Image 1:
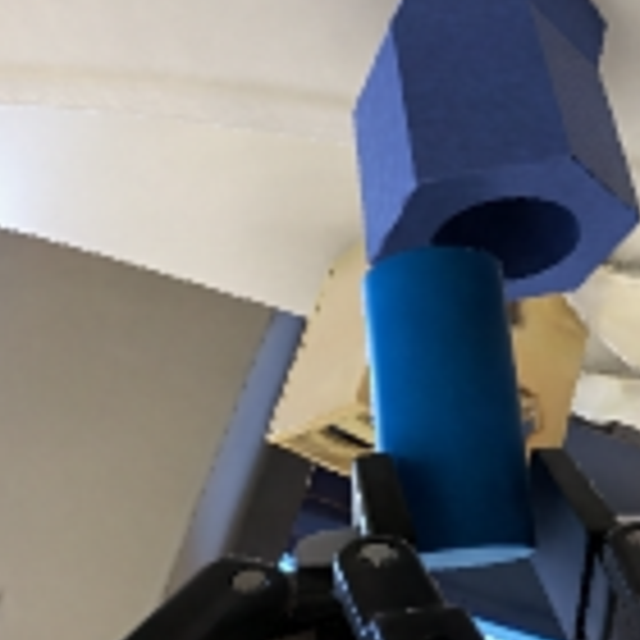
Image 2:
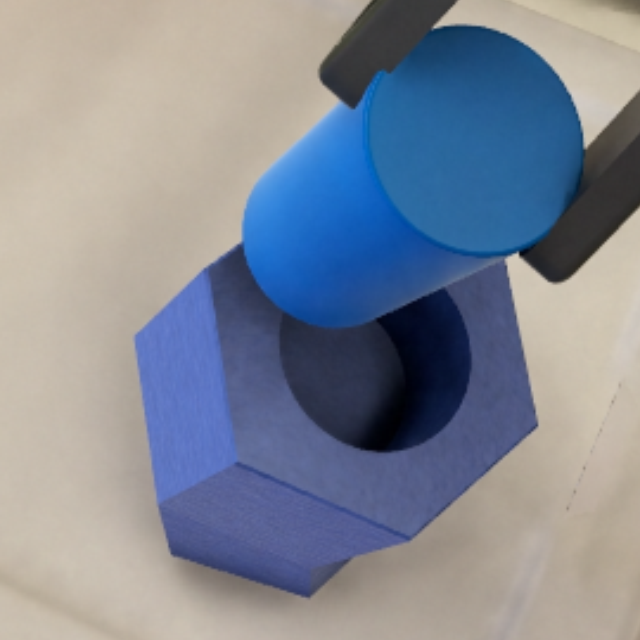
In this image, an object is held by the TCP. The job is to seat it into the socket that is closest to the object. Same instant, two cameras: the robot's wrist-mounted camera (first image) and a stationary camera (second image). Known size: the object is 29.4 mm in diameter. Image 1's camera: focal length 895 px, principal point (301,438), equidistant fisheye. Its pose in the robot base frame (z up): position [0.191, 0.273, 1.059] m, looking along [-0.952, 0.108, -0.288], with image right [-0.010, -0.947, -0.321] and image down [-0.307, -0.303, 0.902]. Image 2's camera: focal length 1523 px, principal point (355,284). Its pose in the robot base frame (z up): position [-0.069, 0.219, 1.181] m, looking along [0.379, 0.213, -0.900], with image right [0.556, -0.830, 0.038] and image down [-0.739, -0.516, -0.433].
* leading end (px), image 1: (432,276)
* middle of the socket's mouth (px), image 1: (506,242)
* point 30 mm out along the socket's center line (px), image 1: (526,363)
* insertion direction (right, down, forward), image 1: [-0.04, -0.93, 0.37]
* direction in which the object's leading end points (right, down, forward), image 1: [-0.05, -0.96, 0.26]
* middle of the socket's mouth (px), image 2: (377,349)
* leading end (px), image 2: (331,236)
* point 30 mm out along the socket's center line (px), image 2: (455,303)
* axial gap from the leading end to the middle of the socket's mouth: 11.3 mm
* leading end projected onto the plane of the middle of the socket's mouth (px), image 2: (307,256)
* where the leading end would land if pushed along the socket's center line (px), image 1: (426,231)
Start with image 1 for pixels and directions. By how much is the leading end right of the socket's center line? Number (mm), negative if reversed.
-17.0
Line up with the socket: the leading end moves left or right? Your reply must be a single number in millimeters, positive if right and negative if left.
17.0
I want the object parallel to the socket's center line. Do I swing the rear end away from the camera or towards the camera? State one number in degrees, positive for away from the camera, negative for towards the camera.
-6
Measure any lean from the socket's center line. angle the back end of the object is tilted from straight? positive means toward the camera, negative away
-6°
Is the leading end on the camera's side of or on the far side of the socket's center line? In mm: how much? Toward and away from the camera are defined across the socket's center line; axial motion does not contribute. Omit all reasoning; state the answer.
8.9 mm to the camera's side
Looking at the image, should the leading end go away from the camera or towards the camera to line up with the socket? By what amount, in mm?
8.9 mm away
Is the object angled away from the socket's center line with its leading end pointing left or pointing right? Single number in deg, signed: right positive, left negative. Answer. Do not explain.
1
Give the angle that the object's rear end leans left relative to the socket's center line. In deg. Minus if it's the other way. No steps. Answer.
1
